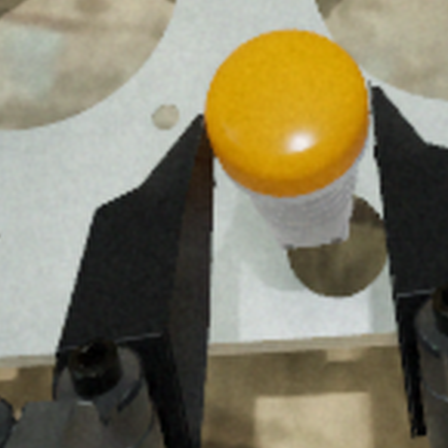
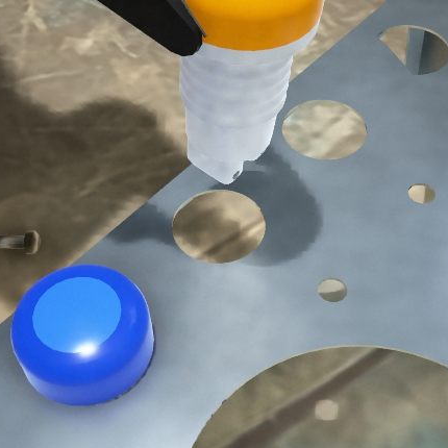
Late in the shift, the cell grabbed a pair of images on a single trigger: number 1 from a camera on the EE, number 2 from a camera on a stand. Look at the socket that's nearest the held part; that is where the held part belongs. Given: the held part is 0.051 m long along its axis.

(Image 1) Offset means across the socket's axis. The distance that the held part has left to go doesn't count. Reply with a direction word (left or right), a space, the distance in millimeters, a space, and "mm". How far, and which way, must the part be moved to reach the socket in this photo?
right 4 mm
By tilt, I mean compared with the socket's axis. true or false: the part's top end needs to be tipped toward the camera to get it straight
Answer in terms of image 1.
true
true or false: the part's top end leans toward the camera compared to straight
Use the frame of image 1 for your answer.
false
